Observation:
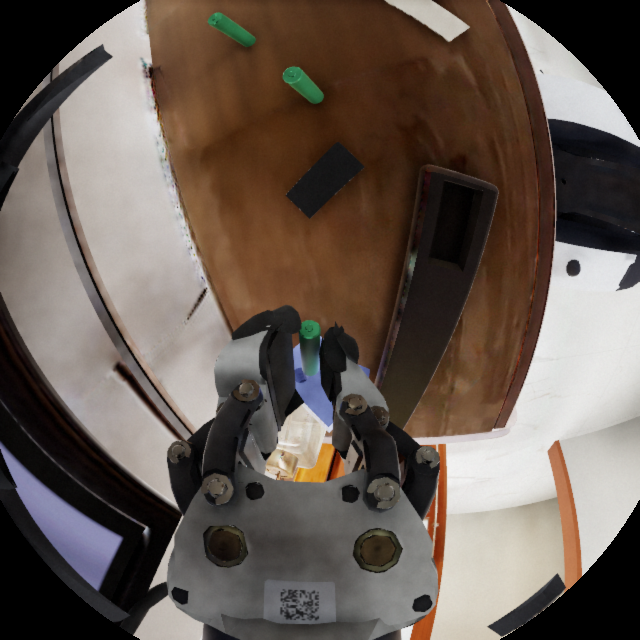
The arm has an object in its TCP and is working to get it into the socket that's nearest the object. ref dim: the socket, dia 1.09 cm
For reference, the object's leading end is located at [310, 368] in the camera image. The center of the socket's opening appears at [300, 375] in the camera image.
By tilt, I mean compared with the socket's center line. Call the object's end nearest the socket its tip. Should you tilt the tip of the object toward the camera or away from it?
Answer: away
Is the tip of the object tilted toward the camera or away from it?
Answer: toward
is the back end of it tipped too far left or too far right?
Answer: right
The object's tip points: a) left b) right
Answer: a
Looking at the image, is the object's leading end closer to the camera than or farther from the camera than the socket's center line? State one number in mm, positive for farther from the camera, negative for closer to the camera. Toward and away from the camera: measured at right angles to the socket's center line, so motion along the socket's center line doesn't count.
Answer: -4.4
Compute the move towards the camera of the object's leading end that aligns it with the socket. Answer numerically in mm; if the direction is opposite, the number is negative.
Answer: -4.4
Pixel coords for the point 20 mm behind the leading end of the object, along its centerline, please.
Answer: [310, 353]
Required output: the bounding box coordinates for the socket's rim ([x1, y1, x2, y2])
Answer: [292, 367, 308, 382]
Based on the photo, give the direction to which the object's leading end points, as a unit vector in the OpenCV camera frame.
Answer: [-0.02, 0.58, 0.82]
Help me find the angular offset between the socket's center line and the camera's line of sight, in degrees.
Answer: 20
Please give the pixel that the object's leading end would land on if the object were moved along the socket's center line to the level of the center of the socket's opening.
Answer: [312, 378]
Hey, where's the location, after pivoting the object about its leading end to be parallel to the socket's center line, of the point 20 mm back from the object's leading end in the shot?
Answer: [307, 355]
